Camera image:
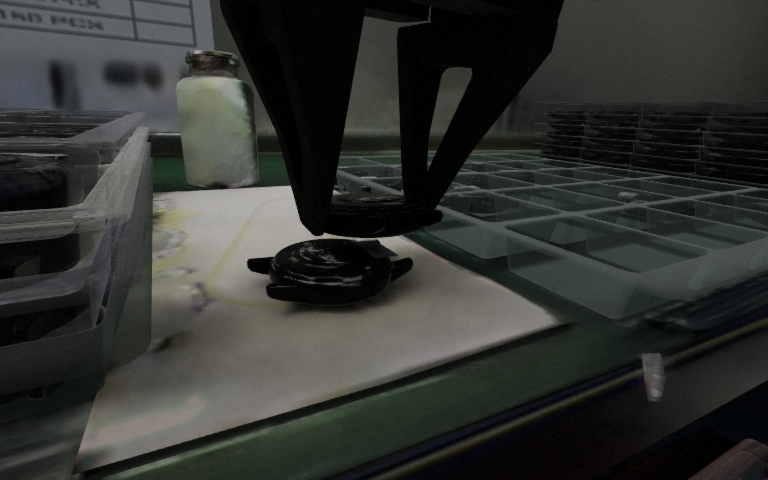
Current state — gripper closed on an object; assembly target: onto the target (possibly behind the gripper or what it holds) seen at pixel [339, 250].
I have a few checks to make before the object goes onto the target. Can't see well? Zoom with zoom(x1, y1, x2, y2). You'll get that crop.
zoom(230, 60, 550, 380)
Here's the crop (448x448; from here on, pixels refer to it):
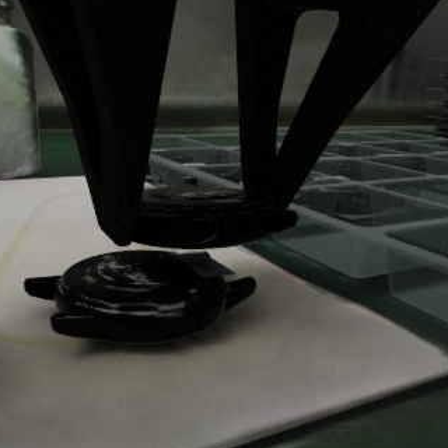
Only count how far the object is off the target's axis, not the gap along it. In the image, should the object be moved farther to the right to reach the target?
No
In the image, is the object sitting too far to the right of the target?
Yes
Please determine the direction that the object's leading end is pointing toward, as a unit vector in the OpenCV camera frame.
[0.00, 0.97, 0.23]
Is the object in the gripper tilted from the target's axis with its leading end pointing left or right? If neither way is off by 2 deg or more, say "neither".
neither
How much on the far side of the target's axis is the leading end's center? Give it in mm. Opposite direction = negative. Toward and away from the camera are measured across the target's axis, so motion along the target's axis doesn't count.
11.0
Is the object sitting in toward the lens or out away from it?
out
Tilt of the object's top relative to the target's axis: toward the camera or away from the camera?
Away
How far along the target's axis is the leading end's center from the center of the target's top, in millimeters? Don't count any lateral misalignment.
6.3 mm
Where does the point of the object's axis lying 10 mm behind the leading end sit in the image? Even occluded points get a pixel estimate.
(194, 198)
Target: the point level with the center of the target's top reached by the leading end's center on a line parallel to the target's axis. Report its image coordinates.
(194, 254)
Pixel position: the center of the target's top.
(153, 267)
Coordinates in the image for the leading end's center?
(194, 233)
